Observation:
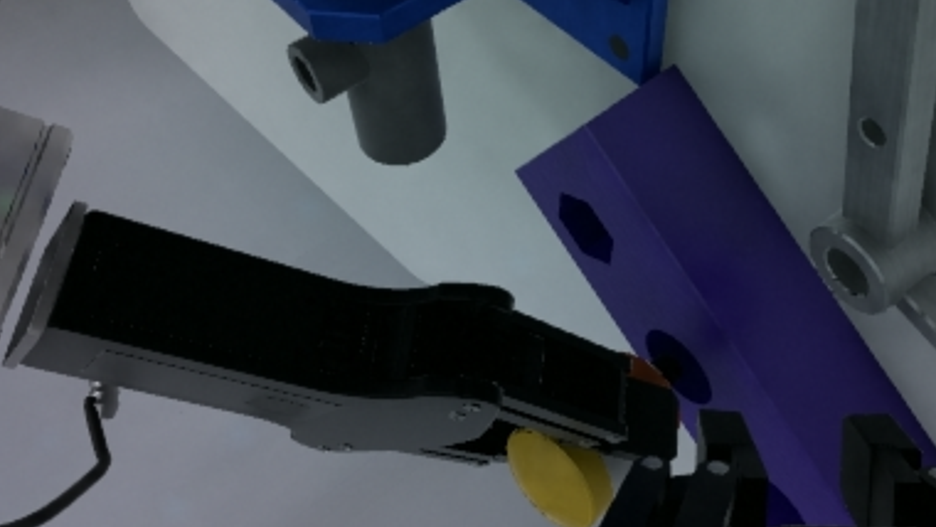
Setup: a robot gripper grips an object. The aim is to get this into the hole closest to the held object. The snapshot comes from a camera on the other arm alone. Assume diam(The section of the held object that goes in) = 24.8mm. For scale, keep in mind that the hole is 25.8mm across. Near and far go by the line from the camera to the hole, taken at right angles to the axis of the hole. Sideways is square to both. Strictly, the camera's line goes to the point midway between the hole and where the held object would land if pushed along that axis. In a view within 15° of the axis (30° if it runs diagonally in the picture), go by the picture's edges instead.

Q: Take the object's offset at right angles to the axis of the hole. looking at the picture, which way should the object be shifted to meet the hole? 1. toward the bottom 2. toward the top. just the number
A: 1

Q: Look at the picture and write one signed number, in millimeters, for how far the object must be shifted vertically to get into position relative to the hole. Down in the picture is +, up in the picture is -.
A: +2 mm

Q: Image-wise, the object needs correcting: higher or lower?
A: Lower

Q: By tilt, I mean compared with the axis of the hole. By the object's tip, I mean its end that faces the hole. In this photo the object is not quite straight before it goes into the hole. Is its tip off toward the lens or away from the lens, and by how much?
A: Away from the lens, 13°

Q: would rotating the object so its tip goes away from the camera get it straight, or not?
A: no

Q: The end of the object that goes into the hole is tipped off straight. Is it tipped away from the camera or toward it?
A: away

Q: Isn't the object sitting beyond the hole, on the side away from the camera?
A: No

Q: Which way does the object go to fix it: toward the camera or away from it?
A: Away from the camera, 10 mm.
